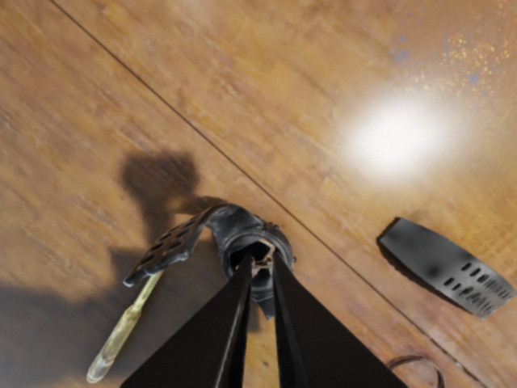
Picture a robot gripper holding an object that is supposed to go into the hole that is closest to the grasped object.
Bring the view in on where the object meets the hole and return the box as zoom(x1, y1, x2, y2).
zoom(160, 200, 310, 350)
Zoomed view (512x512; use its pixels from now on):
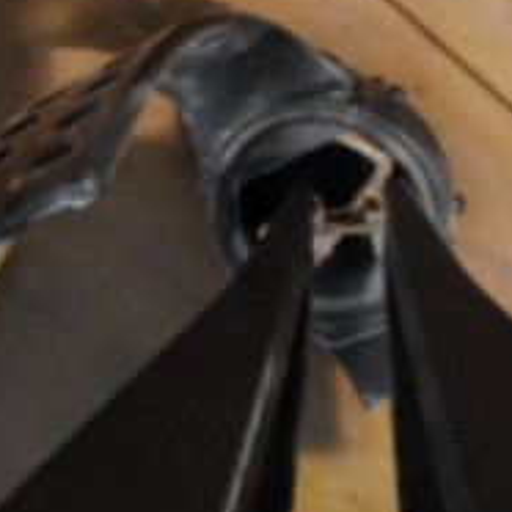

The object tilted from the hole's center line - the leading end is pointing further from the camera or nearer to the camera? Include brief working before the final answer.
If it were straight, the object would be seen about 32° from end-on
It's seen about 53° from end-on
Its tail end leans 53 - 32 = 21° further from the camera, so its leading end points nearer to the camera
=> Nearer

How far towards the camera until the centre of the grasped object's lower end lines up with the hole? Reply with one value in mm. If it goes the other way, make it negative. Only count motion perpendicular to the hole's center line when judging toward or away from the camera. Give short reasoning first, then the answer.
Leading end at (347, 216), hole at (323, 218)
Gap along the axis ≈ 3.5 mm
Pushed straight in, it lands at (349, 206)
Its miss has a component of 18.0 px nearer to the camera
Scale that way ≈ 4.95 px/mm
Offset = 18.0 / 4.95 = 3.6 mm
=> -3.6
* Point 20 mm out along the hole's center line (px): (305, 291)
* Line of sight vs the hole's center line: 32°
